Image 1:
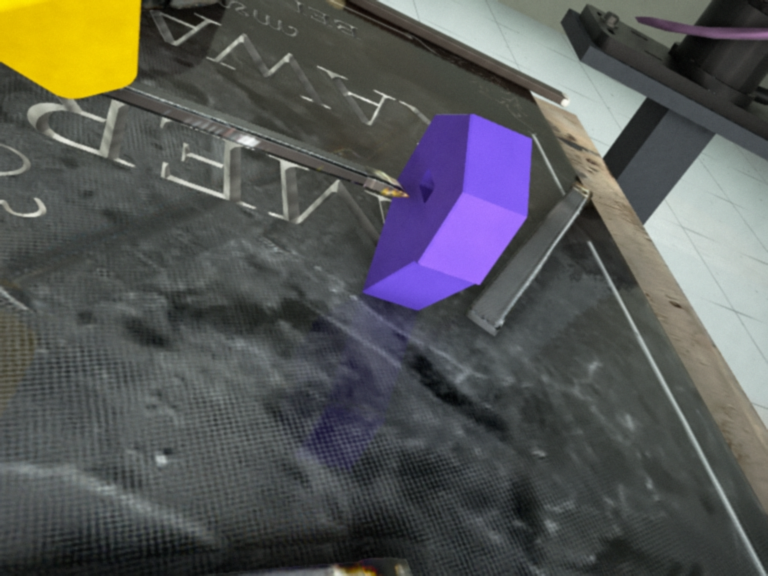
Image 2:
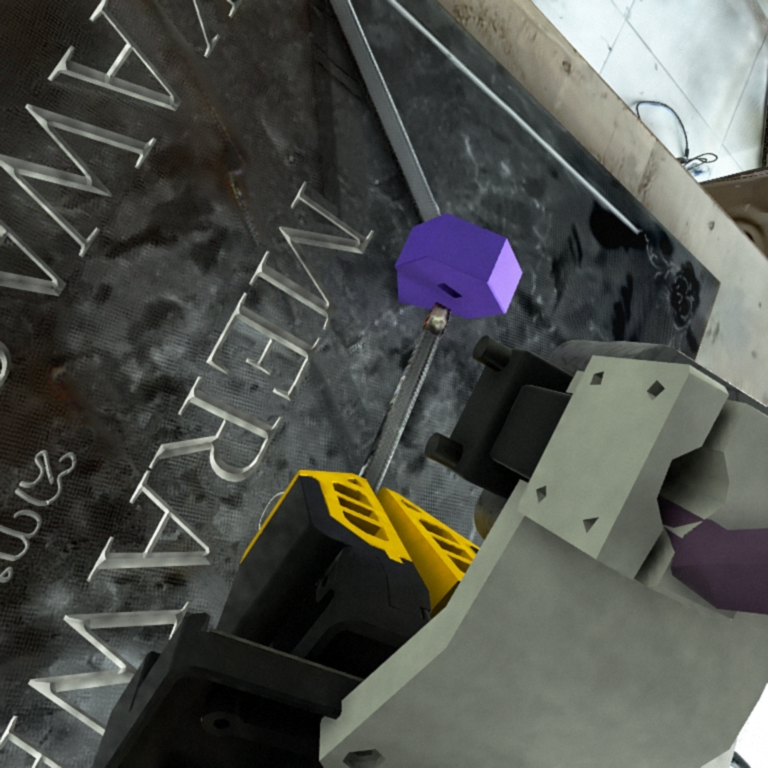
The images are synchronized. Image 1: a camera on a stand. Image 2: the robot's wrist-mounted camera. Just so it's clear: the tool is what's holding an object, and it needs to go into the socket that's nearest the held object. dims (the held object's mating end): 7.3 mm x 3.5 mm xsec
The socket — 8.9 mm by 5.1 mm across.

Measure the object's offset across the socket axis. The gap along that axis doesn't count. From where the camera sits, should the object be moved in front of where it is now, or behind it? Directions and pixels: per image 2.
in front
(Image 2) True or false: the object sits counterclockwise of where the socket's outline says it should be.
True.
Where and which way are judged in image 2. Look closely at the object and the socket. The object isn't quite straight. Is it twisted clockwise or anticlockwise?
anticlockwise
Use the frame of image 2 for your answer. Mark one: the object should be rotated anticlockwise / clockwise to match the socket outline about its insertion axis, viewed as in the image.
clockwise
